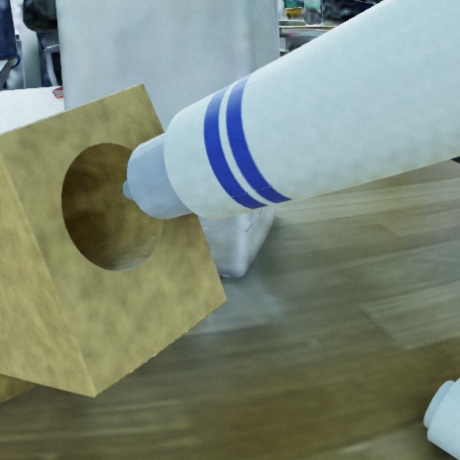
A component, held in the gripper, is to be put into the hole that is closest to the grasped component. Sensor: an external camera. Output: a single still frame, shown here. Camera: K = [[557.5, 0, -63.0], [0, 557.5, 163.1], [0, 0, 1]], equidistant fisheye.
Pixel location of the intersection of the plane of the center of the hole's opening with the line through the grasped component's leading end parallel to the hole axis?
(118, 193)
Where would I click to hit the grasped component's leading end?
(127, 191)
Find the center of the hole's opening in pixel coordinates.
(116, 206)
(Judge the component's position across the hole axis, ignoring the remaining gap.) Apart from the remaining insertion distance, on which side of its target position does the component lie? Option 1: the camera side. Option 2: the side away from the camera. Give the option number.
2
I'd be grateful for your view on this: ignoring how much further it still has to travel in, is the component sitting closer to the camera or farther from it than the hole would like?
farther
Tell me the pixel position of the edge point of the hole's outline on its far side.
(161, 192)
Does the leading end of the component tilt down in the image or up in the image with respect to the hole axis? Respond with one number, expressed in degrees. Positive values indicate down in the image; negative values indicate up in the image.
+1
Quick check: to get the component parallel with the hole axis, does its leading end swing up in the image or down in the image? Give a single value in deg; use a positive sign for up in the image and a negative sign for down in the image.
+1
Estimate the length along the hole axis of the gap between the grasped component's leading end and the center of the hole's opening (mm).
2.1
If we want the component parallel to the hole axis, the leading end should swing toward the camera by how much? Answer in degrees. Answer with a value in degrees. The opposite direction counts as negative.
+3
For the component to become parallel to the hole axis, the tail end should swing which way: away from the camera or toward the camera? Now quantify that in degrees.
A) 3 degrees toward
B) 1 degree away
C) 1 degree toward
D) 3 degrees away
D
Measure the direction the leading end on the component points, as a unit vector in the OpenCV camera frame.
[-0.26, 0.24, 0.94]
